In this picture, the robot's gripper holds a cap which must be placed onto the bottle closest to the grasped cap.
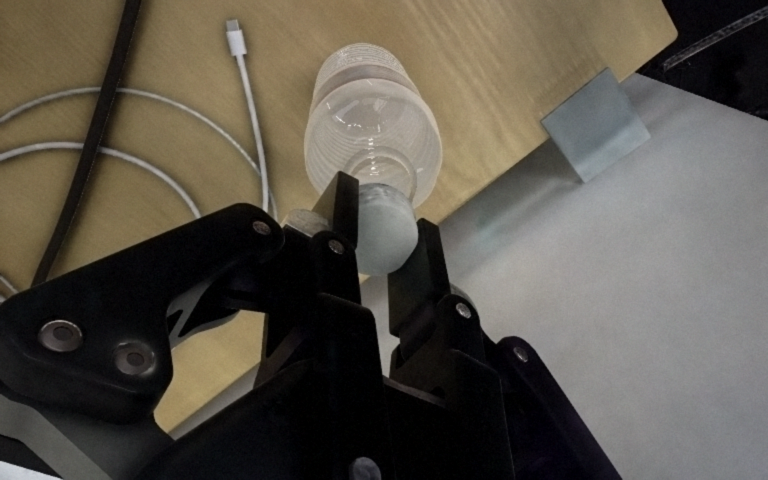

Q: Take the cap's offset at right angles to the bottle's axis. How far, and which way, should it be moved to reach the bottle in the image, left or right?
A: 4.4 mm right
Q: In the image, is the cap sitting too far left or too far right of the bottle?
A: Left
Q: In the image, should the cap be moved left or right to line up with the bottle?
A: Right
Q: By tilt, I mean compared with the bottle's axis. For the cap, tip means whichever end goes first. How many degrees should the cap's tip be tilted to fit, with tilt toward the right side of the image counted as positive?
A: 3°
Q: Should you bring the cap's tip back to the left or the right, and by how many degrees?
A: The right, 3°
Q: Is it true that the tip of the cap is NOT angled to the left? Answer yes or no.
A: no
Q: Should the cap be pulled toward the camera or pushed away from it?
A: pushed
